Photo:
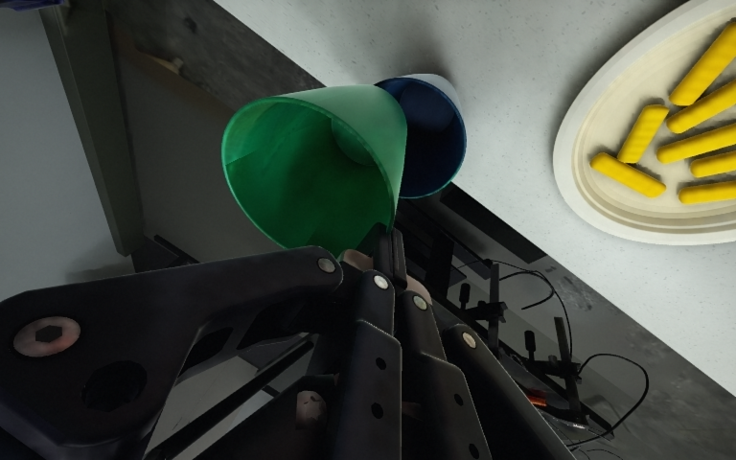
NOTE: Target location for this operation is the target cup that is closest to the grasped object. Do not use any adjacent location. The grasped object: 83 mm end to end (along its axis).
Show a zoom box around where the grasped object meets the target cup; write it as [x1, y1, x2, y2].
[250, 0, 540, 290]
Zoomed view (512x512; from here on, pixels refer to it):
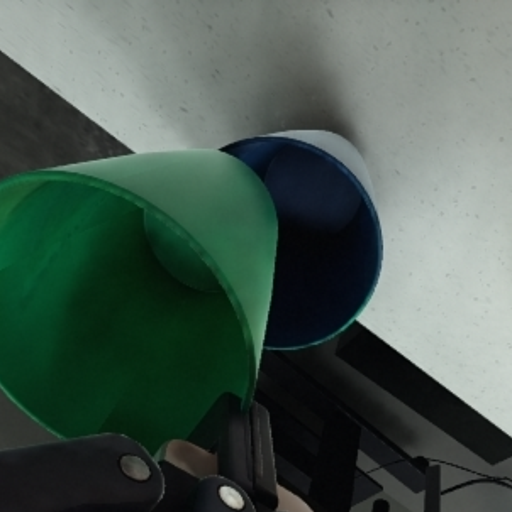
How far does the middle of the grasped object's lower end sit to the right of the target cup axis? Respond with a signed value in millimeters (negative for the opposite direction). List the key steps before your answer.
Leading end at (207, 226), target cup at (267, 257)
Gap along the axis ≈ 1.9 mm
Pushed straight in, it lands at (209, 224)
Its miss has a component of 59.6 px to the left
Scale that way ≈ 2.66 px/mm
Offset = 59.6 / 2.66 = 22.4 mm
So: -22.4
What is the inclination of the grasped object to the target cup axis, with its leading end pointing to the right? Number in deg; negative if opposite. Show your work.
Leading end at (207, 226)
50 mm back along its center line: (151, 287)
If it were straight, that would be at (146, 287)
The difference has a component of 4.2 px to the right
At about 3.22 px/mm, that's 4.2 / 3.22 = 1.3 mm
Its back end leans asin(1.3 / 50) = 1° that way, so its leading end points to the left
So: -1
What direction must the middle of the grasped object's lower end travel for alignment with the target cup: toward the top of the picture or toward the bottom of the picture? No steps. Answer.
down
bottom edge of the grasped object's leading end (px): (207, 291)
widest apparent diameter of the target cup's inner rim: 212 px
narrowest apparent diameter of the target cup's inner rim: 198 px
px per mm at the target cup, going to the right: 2.7
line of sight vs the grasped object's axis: 28°
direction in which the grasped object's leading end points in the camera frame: [0.32, -0.61, 0.72]
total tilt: 2°
